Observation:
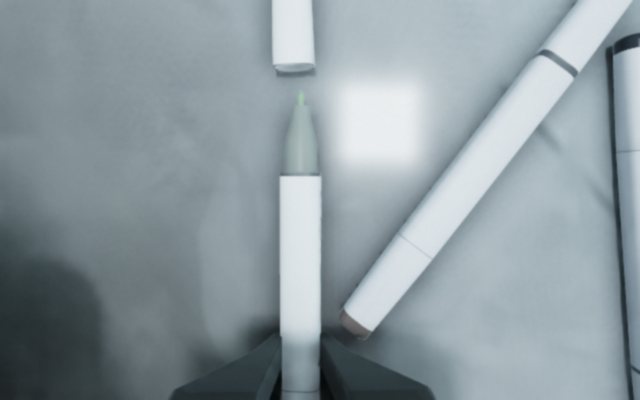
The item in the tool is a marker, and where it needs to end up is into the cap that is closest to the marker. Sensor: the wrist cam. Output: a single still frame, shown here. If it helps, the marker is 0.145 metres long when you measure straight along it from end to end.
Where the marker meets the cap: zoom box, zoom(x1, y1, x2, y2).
zoom(200, 30, 370, 200)
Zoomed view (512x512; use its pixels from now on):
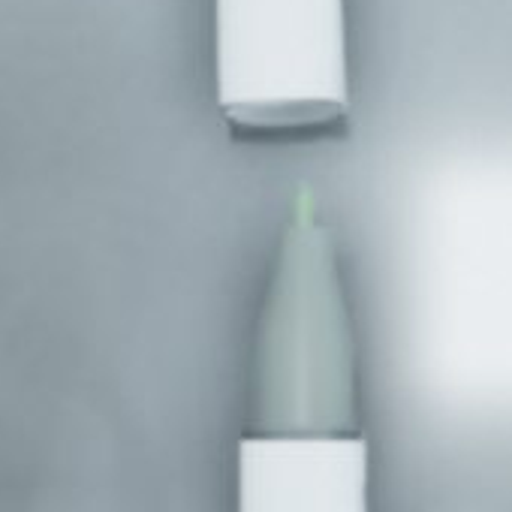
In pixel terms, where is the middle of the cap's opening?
[284, 115]
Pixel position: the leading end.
[304, 179]
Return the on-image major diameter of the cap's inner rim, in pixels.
105 px
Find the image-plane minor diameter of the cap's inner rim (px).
24 px
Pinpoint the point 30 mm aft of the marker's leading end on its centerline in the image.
[303, 433]
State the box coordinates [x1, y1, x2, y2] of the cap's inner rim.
[231, 102, 336, 126]
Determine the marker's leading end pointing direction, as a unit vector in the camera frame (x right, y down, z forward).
[0.00, -1.00, -0.05]
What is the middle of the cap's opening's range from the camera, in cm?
17.4 cm
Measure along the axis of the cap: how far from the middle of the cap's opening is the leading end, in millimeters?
8 mm
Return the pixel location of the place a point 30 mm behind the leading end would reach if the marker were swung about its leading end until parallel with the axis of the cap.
[312, 433]
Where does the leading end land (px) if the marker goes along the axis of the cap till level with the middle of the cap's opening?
[302, 114]
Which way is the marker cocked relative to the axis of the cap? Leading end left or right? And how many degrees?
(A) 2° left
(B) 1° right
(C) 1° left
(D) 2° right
D
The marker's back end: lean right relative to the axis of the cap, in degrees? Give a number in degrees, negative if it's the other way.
-2
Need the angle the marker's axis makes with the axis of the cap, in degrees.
2°
